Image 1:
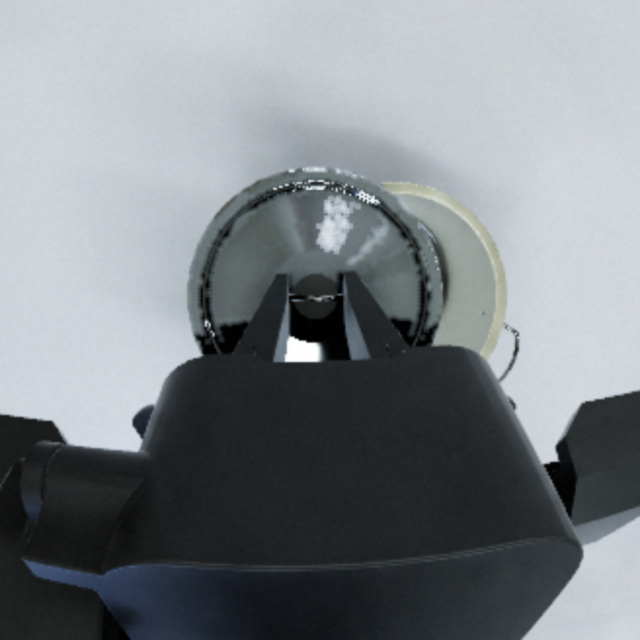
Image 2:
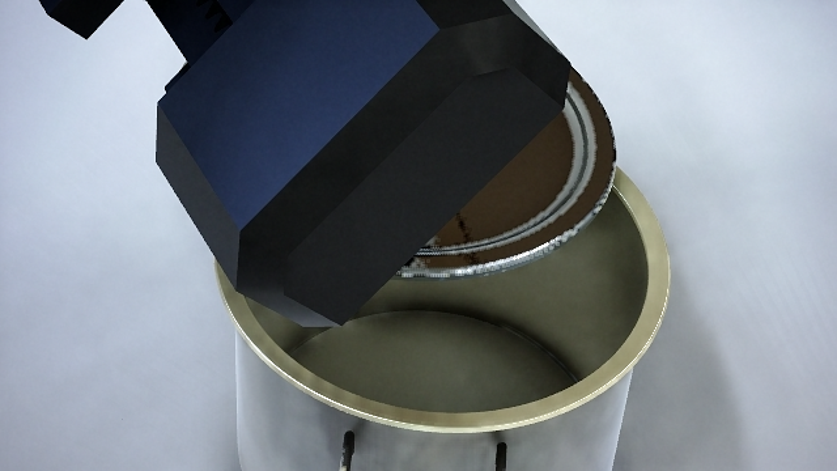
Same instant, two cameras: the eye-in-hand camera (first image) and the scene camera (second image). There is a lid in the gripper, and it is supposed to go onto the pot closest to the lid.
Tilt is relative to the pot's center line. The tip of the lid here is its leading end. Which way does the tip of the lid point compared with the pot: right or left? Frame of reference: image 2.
Left
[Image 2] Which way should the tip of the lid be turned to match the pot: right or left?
Right
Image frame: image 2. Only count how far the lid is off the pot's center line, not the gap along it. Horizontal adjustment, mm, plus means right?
12.7 mm
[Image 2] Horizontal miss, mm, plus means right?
-12.7 mm
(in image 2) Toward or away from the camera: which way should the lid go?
Toward the camera
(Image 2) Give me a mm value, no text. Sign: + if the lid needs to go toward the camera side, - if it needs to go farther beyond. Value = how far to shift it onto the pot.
31.5
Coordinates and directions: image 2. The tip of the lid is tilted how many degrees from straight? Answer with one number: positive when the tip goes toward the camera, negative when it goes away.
+4°
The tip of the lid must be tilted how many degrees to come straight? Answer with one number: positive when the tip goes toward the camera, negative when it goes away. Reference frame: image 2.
-4°
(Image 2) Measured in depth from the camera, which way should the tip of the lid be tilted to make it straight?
Away from the camera
